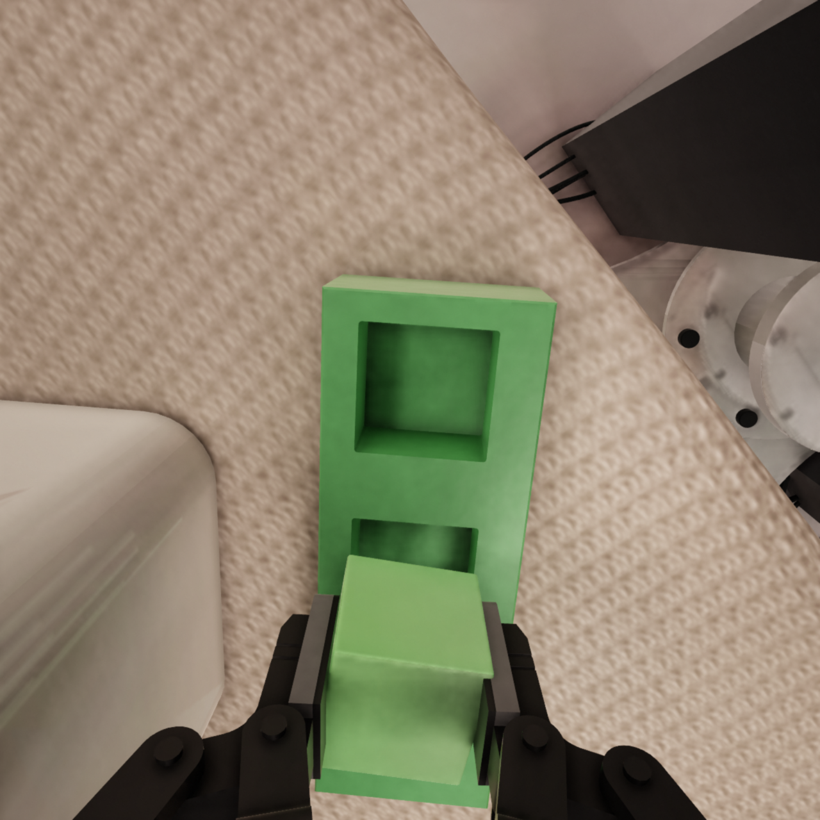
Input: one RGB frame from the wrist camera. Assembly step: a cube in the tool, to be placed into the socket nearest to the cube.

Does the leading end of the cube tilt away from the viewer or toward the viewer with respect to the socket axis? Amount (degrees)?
3° toward
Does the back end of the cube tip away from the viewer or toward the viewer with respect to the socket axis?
Away
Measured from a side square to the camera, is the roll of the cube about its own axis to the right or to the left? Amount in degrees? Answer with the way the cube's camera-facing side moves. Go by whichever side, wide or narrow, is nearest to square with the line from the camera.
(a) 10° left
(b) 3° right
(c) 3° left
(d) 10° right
d
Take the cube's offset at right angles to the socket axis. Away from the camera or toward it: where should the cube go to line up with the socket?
Toward it
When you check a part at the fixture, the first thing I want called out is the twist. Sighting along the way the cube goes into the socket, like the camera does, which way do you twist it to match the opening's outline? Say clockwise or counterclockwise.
counterclockwise
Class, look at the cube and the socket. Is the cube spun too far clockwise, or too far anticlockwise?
clockwise
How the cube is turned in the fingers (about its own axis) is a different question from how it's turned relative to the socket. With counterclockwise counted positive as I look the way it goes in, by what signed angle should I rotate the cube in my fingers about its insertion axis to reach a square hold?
7°
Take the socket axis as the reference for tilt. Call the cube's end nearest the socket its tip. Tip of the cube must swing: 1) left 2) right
2
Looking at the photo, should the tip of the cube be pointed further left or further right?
It should be pointed further right.
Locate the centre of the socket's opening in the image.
(411, 577)
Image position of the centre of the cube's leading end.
(401, 615)
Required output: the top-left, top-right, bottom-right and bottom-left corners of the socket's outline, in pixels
(351, 517), (478, 528), (467, 634), (348, 623)
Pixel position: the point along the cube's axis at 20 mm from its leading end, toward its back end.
(400, 669)
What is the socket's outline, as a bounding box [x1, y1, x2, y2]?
[348, 517, 478, 634]
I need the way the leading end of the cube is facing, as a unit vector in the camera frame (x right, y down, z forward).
[0.00, -0.37, 0.93]
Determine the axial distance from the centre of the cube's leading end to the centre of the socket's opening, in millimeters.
14.7
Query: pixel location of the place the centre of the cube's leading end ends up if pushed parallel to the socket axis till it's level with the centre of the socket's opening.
(405, 584)
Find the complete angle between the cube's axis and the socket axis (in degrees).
5
